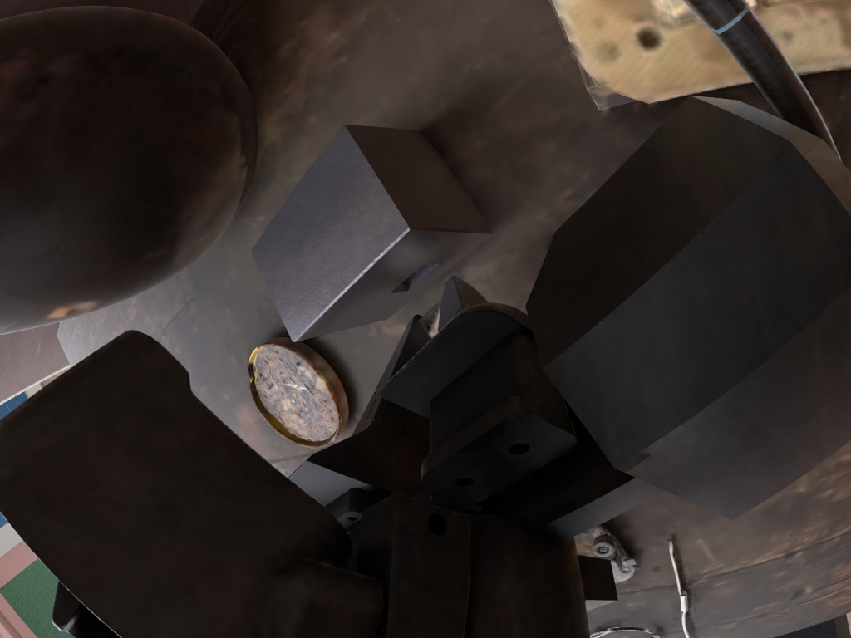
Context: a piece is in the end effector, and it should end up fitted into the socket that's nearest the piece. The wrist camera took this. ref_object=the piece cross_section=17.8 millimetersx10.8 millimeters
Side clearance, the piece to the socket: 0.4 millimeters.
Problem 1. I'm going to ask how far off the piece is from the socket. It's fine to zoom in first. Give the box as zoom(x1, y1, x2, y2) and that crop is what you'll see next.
zoom(360, 220, 470, 330)
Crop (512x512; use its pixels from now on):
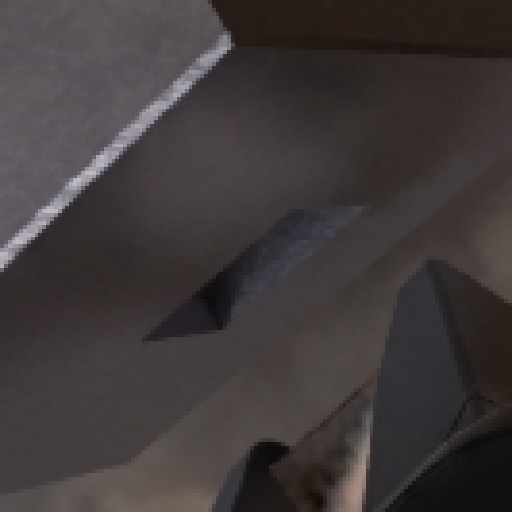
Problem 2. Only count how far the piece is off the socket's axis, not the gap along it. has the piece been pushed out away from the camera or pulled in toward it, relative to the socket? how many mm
pulled in toward the camera, 2 mm
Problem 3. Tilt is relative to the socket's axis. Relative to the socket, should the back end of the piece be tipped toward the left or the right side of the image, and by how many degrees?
Toward the left side, 8 degrees
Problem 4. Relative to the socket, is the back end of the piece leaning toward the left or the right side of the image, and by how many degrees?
Toward the right side, 8 degrees
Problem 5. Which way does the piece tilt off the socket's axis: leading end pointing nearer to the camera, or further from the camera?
nearer
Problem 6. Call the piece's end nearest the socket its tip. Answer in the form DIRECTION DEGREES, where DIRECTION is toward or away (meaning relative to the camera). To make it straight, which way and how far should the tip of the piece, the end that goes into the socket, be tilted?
away 3
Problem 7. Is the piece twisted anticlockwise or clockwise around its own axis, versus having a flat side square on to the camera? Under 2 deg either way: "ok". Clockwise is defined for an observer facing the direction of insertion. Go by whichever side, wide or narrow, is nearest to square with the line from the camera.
anticlockwise
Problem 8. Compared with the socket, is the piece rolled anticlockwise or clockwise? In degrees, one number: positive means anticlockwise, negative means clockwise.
-10
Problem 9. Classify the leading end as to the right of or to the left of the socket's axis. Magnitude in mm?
right, 3 mm
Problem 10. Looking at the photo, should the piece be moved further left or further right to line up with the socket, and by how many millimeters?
Further left, 3 mm
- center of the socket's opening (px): [253, 273]
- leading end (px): [372, 389]
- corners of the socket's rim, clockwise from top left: [137, 343], [290, 210], [370, 204], [221, 329]
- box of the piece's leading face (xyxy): [266, 310, 475, 470]
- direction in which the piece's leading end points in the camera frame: [-0.61, -0.78, 0.12]
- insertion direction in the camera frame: [-0.50, -0.85, 0.18]
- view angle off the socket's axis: 74 deg
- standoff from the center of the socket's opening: 13 mm
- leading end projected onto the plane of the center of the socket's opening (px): [286, 245]
